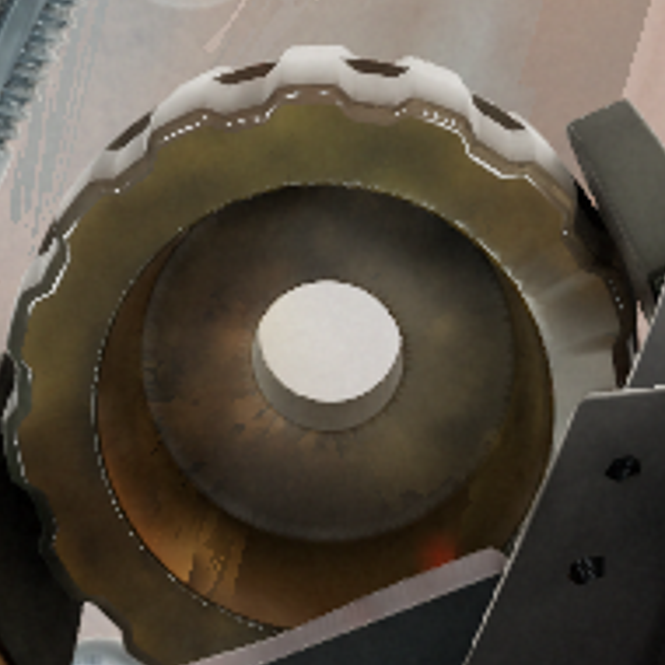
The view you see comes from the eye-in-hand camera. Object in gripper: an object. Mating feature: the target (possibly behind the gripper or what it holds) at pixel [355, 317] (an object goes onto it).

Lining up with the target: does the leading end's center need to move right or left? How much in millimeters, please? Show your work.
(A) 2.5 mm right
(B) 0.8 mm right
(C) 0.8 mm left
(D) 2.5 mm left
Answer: Leading end at (330, 329), target at (355, 317)
Gap along the axis ≈ 9.1 mm
Pushed straight on, it lands at (332, 317)
Its miss has a component of 22.3 px left
Scale that way ≈ 8.88 px/mm
Offset = 22.3 / 8.88 = 2.5 mm
Final answer: A
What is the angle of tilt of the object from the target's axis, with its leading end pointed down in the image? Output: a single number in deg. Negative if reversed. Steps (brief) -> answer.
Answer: Leading end at (330, 329)
30 mm back along its center line: (323, 406)
If it were straight, that would be at (318, 377)
The difference has a component of 28.5 px down in the image
At about 11.23 px/mm, that's 28.5 / 11.23 = 2.5 mm
Its tail end leans asin(2.5 / 30) = 5° that way, so its leading end points up in the image
Final answer: -5
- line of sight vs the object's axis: 13°
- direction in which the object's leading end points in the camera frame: [0.04, -0.05, 1.00]
